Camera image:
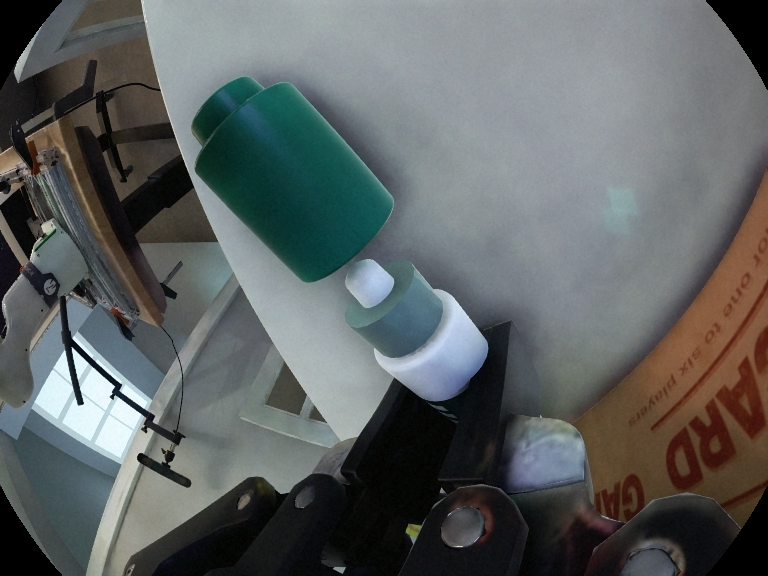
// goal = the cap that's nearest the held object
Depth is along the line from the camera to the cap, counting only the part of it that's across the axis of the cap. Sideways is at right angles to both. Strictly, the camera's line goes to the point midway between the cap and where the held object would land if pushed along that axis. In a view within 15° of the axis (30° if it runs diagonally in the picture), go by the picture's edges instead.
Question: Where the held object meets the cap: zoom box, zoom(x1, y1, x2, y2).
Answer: zoom(250, 140, 500, 390)
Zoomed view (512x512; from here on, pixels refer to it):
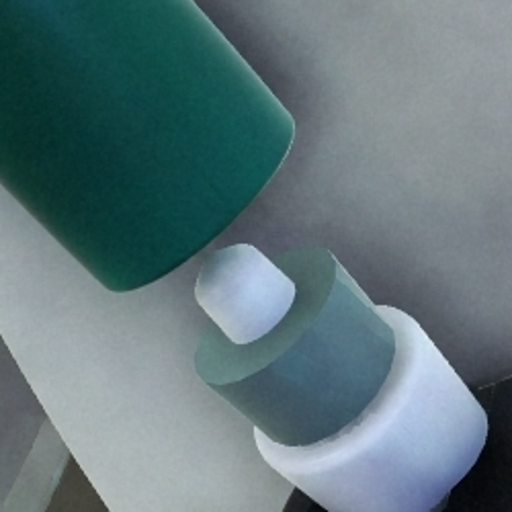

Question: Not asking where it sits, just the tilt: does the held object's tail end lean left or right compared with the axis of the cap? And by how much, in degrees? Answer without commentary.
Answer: 0 deg

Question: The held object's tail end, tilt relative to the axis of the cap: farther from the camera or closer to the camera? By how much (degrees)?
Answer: closer, 1 deg

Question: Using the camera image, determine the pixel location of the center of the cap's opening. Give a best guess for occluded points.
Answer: (197, 200)

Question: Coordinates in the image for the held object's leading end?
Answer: (205, 253)

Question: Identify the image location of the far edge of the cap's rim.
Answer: (177, 182)

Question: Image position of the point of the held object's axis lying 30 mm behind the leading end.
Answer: (407, 459)

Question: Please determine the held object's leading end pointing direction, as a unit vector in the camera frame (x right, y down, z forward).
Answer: [-0.62, -0.65, -0.45]

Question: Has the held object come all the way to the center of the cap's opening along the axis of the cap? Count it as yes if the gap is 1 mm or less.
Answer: no

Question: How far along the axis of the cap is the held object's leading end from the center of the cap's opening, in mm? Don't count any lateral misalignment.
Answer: 3 mm

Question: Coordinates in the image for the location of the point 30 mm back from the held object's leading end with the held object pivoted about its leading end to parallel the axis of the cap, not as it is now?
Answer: (403, 457)

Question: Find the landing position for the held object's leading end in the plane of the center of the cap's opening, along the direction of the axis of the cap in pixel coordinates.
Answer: (176, 223)
